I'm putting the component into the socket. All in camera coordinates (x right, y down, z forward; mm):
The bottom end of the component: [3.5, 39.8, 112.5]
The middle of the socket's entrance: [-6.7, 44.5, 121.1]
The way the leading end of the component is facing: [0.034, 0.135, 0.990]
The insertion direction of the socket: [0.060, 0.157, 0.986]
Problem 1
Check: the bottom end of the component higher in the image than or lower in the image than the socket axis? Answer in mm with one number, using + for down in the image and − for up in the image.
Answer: -3

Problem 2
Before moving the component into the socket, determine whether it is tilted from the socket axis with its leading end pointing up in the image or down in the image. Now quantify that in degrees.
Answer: up, 1 degree

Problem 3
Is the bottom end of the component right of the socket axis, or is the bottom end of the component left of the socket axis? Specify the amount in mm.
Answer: right, 11 mm

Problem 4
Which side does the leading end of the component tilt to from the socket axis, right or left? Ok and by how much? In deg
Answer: left, 1 degree
